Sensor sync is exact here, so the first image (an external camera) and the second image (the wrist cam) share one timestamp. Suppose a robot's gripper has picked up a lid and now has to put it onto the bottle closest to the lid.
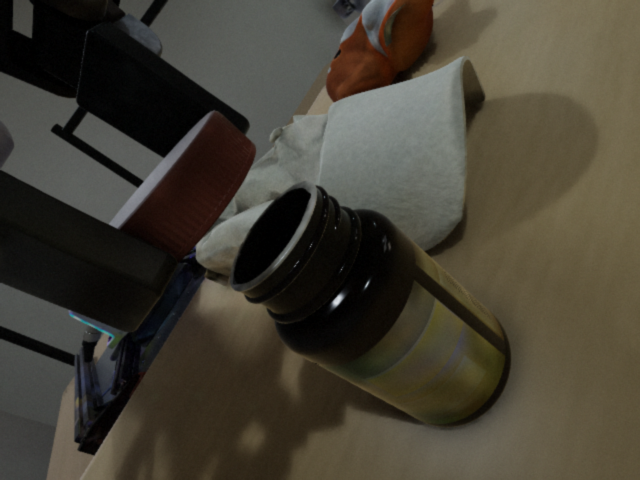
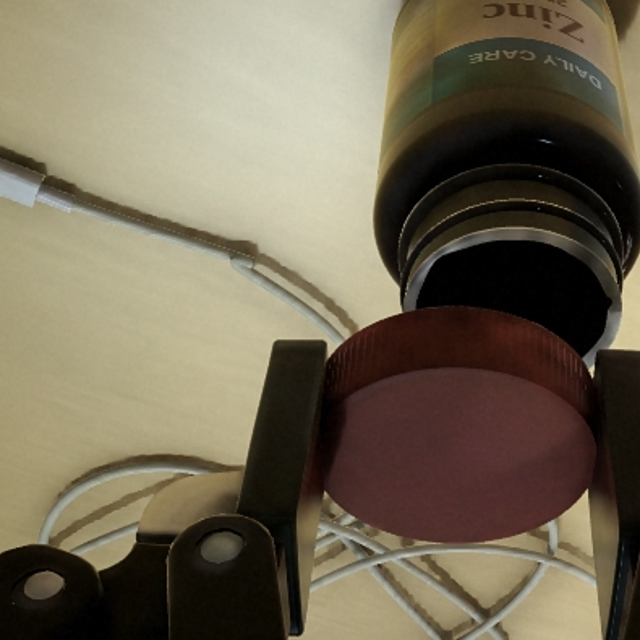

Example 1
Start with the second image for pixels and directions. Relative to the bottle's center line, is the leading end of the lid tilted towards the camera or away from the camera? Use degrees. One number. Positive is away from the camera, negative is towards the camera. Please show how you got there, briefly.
If it were straight, the lid would be seen about 46° from end-on
It's seen about 50° from end-on
Its back end leans 50 - 46 = 4° away from the camera, so its leading end points towards the camera
Answer: -4
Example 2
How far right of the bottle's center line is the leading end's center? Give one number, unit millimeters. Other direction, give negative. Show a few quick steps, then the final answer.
Leading end at (455, 403), bottle at (512, 316)
Gap along the axis ≈ 19.3 mm
Pushed straight on, it lands at (457, 315)
Its miss has a component of 54.9 px left
Scale that way ≈ 6.3 px/mm
Offset = 54.9 / 6.3 = 8.7 mm
Answer: -8.7
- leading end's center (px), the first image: (194, 212)
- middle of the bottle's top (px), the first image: (269, 232)
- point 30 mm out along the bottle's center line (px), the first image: (167, 159)
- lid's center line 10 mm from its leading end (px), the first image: (154, 183)
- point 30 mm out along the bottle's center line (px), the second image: (516, 460)
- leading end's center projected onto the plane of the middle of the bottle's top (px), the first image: (261, 257)
